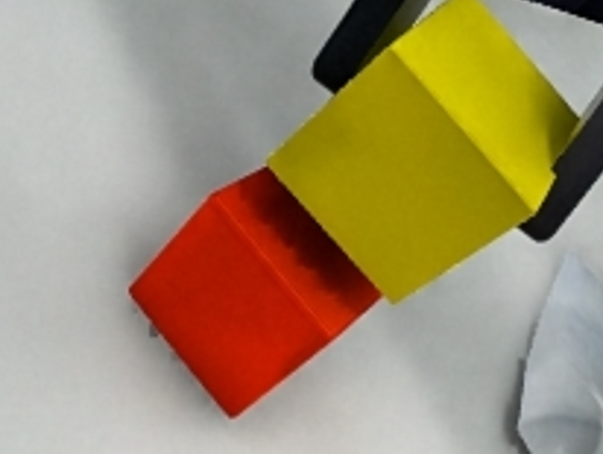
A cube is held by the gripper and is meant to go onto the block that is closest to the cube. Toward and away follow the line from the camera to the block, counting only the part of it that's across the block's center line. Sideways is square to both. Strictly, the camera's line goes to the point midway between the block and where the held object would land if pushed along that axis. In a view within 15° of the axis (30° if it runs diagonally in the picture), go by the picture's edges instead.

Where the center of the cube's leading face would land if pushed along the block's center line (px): [330, 226]
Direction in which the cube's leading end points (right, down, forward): [-0.61, 0.51, 0.61]
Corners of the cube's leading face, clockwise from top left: [262, 162], [350, 89], [459, 213], [392, 307]
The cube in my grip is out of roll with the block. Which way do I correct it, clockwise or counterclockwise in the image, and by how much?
Clockwise, by 8.1°.
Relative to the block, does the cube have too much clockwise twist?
No.
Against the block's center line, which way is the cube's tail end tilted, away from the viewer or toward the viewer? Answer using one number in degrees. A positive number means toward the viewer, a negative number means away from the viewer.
5.2
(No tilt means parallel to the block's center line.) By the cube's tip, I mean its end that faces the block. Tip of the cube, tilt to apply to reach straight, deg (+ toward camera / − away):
5.2°
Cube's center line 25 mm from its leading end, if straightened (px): [474, 94]
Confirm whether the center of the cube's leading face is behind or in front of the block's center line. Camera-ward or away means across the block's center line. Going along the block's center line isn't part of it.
Behind
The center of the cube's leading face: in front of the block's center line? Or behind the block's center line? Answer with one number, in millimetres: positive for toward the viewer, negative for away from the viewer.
-3.8
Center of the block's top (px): [319, 233]
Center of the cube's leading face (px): [369, 190]
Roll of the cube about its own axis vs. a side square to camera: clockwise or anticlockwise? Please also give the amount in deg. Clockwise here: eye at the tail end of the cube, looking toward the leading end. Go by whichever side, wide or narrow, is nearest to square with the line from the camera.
Anticlockwise, 5.6°
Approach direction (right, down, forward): [-0.61, 0.58, 0.53]
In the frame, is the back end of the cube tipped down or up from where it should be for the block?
down
